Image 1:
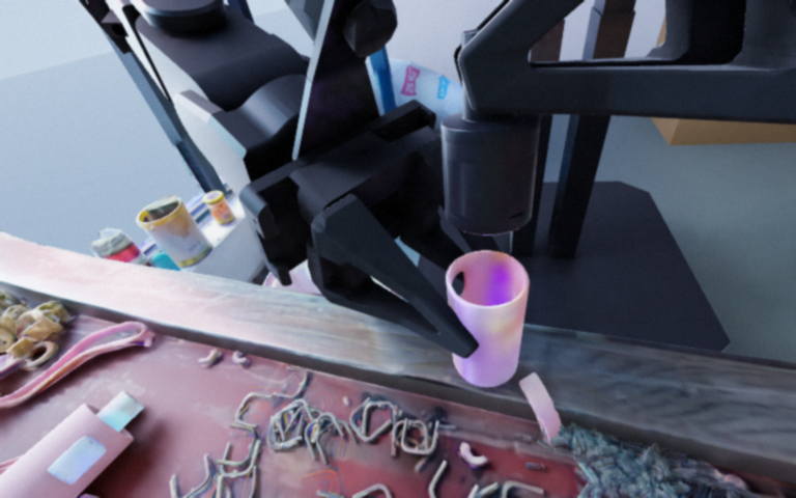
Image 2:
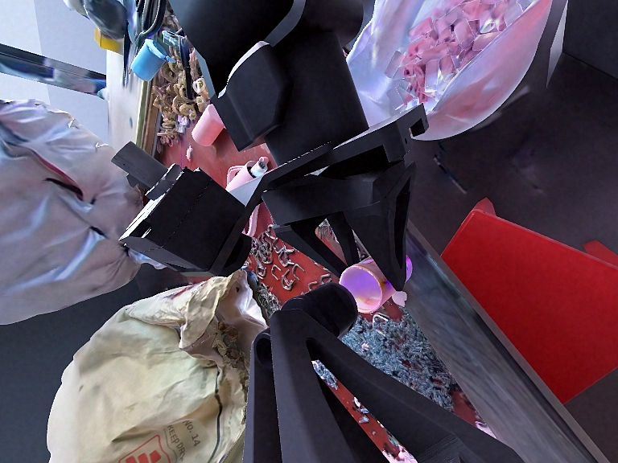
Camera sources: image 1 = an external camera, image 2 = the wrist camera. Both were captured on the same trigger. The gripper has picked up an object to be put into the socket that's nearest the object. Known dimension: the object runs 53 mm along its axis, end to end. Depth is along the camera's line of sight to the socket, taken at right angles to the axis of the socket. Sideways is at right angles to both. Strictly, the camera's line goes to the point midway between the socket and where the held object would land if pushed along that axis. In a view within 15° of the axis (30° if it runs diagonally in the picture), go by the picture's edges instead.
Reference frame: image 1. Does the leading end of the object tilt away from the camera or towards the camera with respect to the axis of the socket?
towards
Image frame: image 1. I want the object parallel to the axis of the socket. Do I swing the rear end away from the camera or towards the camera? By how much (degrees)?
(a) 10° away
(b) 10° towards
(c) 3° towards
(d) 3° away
b
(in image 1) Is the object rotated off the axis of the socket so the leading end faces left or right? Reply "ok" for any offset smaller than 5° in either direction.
ok
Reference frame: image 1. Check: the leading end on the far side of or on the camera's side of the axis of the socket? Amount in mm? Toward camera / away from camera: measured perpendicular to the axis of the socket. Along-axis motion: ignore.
far side, 1 mm
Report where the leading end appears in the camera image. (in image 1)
(487, 215)
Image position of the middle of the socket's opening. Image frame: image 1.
(486, 276)
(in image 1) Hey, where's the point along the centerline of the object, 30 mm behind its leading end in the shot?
(488, 121)
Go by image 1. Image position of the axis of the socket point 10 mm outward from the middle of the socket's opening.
(486, 258)
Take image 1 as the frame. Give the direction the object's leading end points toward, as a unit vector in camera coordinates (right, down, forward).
[0.12, 0.84, 0.52]
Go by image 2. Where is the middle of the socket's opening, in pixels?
(359, 289)
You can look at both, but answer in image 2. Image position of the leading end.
(334, 307)
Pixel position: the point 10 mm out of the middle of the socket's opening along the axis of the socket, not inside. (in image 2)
(351, 295)
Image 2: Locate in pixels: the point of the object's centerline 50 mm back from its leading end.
(271, 349)
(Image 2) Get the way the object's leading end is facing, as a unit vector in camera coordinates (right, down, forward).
[0.55, -0.03, 0.84]
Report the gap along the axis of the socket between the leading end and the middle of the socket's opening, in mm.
29 mm
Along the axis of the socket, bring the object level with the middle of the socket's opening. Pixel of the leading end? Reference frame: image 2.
(359, 289)
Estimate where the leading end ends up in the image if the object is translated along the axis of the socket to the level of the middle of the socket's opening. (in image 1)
(485, 275)
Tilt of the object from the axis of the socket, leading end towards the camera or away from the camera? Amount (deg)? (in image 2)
away, 10°
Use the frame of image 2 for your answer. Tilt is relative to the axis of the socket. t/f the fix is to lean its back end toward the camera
false
